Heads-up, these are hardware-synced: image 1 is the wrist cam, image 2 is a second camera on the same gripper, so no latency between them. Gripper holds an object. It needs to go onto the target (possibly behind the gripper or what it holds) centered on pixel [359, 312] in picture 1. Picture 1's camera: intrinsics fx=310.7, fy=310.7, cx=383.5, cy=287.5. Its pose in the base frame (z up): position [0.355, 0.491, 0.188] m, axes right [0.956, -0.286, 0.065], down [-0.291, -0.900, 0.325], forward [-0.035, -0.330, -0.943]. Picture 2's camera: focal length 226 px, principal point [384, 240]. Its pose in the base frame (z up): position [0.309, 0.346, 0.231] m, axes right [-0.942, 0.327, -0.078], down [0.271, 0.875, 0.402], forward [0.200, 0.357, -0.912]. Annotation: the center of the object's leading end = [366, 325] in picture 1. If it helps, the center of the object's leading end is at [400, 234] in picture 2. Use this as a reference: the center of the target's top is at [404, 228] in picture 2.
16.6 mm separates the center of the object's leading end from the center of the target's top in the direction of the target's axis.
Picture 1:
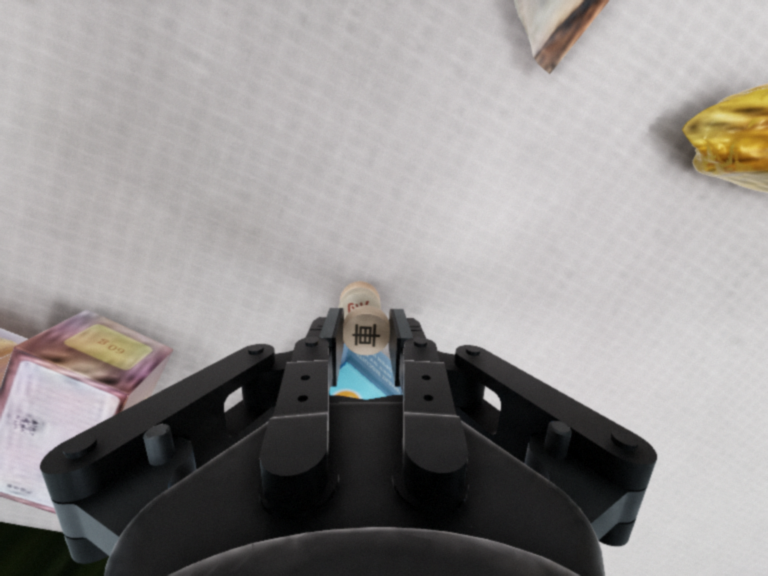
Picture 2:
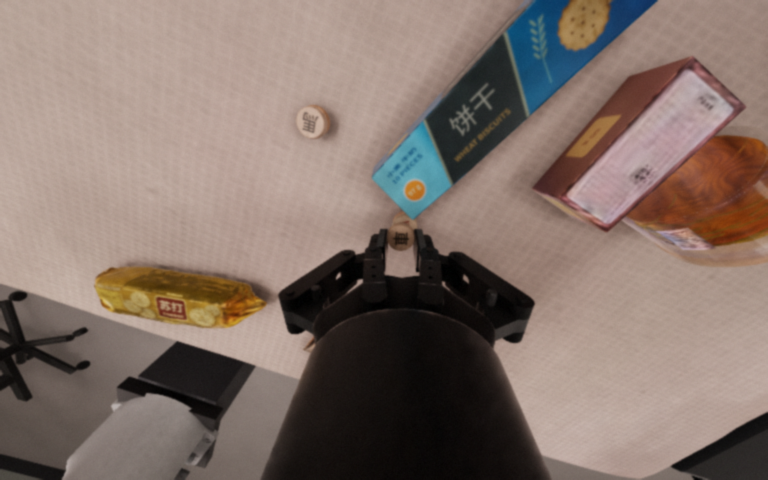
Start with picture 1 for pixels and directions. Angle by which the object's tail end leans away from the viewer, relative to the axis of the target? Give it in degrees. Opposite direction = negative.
+2

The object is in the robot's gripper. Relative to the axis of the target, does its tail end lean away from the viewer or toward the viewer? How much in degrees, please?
away, 2°

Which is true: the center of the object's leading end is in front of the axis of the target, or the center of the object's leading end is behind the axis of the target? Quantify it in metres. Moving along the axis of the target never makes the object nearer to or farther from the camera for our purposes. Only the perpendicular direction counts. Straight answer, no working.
behind, 0.0003 m

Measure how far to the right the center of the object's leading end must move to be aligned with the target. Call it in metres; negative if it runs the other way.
-0.0038

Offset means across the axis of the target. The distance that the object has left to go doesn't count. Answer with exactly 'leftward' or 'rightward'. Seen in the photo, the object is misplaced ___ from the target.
rightward
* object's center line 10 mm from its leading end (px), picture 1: [366, 334]
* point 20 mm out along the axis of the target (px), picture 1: [359, 328]
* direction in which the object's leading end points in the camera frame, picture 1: [-0.04, -0.35, 0.93]
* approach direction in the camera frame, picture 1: [-0.06, -0.33, 0.94]
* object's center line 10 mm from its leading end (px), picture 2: [400, 238]
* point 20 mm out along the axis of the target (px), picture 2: [404, 236]
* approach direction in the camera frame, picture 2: [0.08, -0.40, 0.91]
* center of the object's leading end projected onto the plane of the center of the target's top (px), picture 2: [400, 228]
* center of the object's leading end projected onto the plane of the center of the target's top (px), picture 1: [366, 313]

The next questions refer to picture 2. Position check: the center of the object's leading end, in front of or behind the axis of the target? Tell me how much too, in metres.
in front, 0.0003 m
